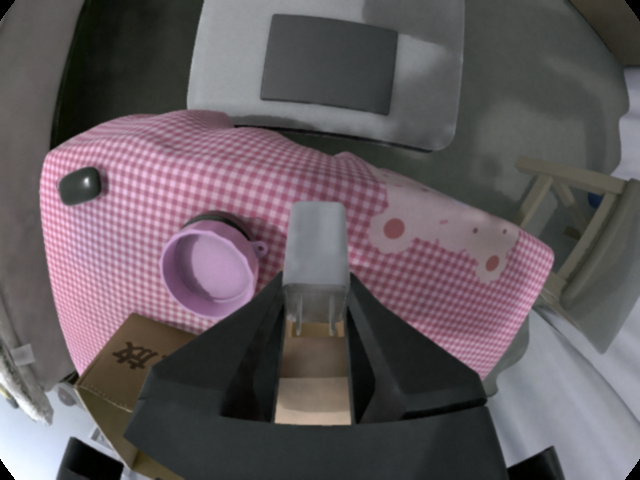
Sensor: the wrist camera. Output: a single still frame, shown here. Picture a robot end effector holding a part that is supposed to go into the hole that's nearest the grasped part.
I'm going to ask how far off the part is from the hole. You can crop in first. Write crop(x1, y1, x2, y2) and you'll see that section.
crop(180, 180, 410, 410)
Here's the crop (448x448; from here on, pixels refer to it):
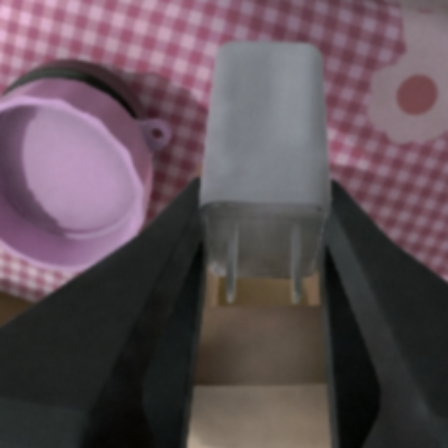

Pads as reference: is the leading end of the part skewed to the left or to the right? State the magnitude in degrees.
0°

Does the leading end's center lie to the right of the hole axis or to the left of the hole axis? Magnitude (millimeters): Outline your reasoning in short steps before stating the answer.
Leading end at (264, 203), hole at (263, 252)
Gap along the axis ≈ 16.3 mm
Pushed straight in, it lands at (264, 251)
Its miss has a component of 0.6 px to the right
Scale that way ≈ 3.48 px/mm
Offset = 0.6 / 3.48 = 0.2 mm
Final answer: 0.2 mm right

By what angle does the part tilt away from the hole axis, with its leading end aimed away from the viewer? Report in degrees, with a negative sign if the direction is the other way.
30

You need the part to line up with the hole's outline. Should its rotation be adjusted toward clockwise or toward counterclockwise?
It should be adjusted toward counterclockwise.

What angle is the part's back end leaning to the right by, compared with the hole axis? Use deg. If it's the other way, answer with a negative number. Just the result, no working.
1

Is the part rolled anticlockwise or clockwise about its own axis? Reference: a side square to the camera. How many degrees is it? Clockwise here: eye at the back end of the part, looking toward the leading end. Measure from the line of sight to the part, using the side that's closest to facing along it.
1° anticlockwise

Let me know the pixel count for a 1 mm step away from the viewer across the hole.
2.0

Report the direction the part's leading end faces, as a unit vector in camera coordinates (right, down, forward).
[-0.03, 0.62, 0.78]

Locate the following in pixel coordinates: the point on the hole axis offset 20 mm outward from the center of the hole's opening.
(263, 192)

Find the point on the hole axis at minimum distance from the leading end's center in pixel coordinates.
(263, 204)
